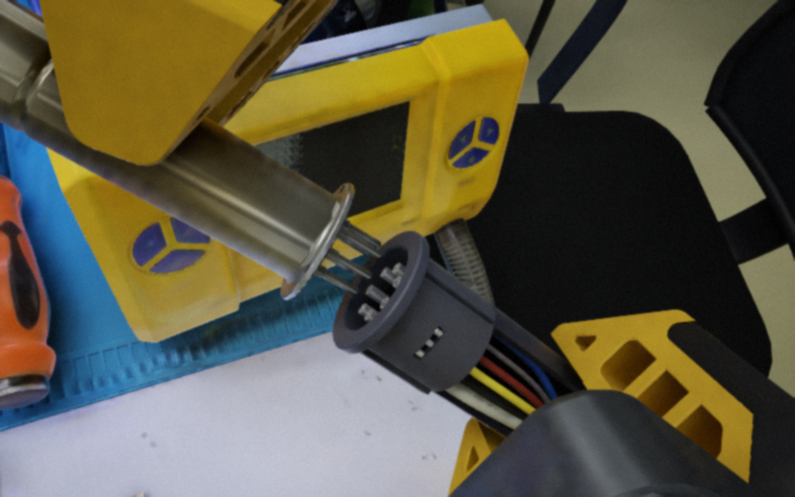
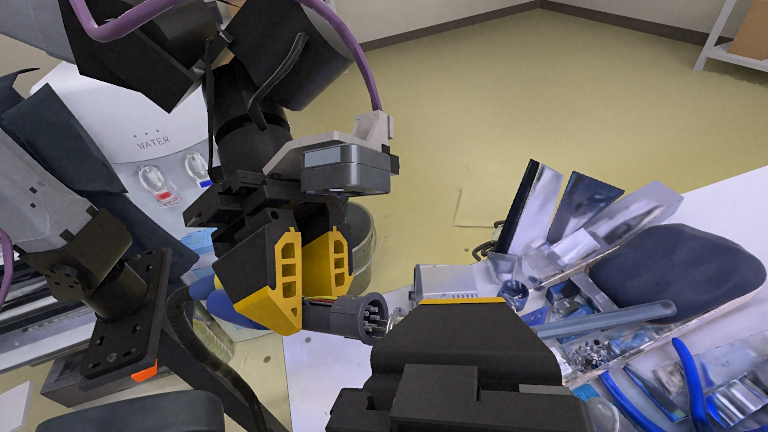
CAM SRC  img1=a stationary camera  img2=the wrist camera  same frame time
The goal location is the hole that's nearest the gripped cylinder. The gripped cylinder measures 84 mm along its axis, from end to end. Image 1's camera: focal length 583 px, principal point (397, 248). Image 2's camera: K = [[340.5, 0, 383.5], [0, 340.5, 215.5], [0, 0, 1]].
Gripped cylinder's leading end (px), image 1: (367, 269)
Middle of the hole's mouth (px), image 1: (374, 287)
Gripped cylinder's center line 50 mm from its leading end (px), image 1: (158, 148)
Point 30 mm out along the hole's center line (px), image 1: (257, 206)
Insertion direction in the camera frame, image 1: [0.76, 0.56, 0.34]
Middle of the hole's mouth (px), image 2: (374, 318)
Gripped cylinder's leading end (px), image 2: (377, 330)
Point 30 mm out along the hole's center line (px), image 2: (420, 323)
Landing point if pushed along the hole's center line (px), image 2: (374, 330)
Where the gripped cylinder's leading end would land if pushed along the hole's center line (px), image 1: (372, 273)
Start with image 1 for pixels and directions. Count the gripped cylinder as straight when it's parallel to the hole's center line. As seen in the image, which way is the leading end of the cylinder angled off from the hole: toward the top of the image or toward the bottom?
top
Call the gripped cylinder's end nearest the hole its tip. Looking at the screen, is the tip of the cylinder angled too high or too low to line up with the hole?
Too high
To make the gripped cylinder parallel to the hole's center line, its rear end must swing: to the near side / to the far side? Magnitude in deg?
Near side, 3 deg
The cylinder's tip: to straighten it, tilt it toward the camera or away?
Away, by 3°.
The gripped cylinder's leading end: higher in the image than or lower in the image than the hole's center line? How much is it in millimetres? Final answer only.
Higher, 2.2 mm
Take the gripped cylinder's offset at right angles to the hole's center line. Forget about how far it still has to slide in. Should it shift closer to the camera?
Yes
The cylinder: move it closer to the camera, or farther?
Closer
